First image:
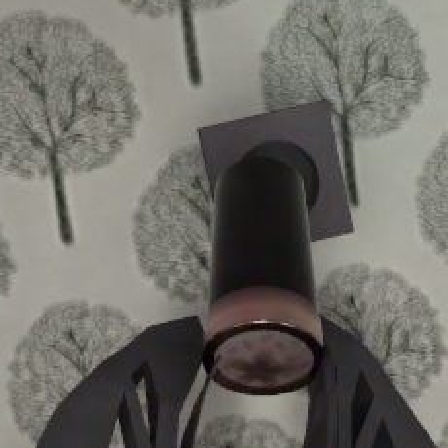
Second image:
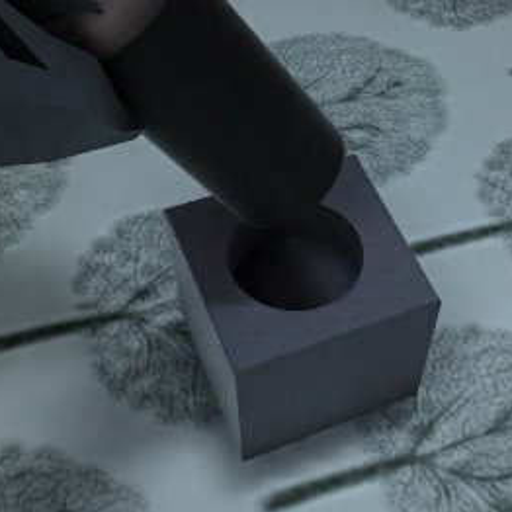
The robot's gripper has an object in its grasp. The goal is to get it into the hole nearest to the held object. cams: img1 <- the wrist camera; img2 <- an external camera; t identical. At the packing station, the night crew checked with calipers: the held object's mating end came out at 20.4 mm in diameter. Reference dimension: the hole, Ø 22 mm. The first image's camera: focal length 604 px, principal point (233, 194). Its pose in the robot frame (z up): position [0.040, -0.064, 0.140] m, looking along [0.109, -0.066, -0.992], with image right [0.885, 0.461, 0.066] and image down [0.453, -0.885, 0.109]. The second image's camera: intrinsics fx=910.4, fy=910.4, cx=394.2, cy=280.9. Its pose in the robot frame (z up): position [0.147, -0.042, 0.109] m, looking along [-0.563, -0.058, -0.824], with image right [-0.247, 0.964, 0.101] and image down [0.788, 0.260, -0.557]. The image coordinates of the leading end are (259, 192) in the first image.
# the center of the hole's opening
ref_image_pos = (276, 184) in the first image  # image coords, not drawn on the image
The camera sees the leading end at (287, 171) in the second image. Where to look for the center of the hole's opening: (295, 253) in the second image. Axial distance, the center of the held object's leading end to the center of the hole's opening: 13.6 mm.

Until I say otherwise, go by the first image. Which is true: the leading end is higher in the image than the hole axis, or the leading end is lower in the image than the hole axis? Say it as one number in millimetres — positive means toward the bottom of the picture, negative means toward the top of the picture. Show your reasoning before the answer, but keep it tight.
Leading end at (259, 192), hole at (276, 184)
Gap along the axis ≈ 13.6 mm
Pushed straight in, it lands at (253, 186)
Its miss has a component of 2.0 px toward the bottom of the picture
Scale that way ≈ 3.95 px/mm
Offset = 2.0 / 3.95 = 0.5 mm
Answer: +0.5

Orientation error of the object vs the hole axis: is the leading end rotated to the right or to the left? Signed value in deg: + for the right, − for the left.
+4

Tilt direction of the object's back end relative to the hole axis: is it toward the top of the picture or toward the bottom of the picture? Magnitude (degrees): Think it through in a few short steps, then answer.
Leading end at (259, 192)
30 mm back along its center line: (261, 291)
If it were straight, that would be at (277, 209)
The difference has a component of 86.7 px toward the bottom of the picture
At about 5.3 px/mm, that's 86.7 / 5.3 = 16.4 mm
Its back end leans asin(16.4 / 30) = 33° that way, so its leading end points toward the top of the picture
Answer: 33 degrees down

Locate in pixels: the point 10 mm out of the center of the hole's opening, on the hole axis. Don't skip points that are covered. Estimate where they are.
(282, 188)

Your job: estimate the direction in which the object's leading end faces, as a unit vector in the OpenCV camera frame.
[0.02, -0.63, 0.77]

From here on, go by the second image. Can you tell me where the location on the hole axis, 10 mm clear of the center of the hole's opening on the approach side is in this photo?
(296, 215)

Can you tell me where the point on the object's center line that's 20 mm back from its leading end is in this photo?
(205, 90)

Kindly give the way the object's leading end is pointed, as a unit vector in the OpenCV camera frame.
[0.46, 0.45, 0.76]

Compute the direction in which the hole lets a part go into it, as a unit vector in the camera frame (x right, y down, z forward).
[-0.10, 0.56, 0.82]

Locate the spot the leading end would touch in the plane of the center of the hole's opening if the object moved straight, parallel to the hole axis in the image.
(286, 225)

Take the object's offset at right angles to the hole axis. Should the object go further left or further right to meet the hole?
right

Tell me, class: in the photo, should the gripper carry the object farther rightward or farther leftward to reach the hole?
It should carry it farther rightward.

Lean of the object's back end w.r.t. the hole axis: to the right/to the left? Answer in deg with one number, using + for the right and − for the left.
-33

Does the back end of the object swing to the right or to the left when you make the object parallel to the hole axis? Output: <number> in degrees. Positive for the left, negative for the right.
-33
